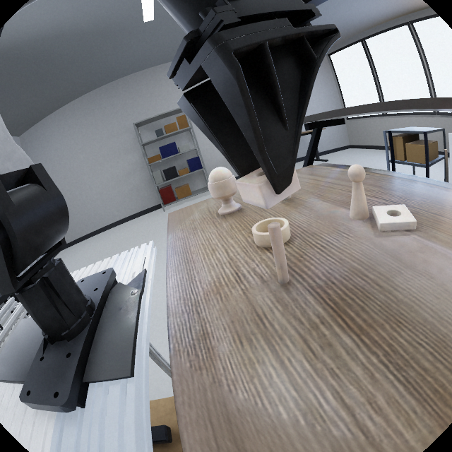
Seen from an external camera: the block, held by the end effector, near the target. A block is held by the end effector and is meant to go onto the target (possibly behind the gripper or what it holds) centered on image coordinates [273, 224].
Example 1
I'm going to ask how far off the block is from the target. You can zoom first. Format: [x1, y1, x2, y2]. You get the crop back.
[220, 140, 320, 240]
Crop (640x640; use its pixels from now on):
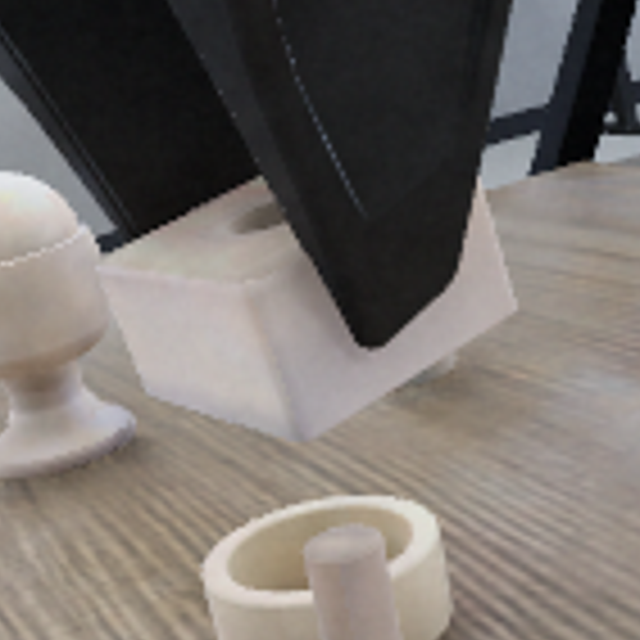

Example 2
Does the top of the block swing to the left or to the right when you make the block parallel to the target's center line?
right
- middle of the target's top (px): [342, 541]

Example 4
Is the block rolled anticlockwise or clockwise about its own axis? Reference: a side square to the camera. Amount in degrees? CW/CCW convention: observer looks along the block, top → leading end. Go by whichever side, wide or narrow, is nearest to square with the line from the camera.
31.7° anticlockwise
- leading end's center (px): [324, 353]
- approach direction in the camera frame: [0.28, 0.89, 0.37]

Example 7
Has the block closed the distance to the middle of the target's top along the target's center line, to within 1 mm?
no
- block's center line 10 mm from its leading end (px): [293, 264]
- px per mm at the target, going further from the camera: 3.9
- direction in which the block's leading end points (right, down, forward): [0.38, 0.83, 0.41]
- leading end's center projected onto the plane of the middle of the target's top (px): [363, 533]

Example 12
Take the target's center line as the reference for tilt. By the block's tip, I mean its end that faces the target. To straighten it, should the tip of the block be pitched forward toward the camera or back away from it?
The tip should be pitched forward toward the camera.
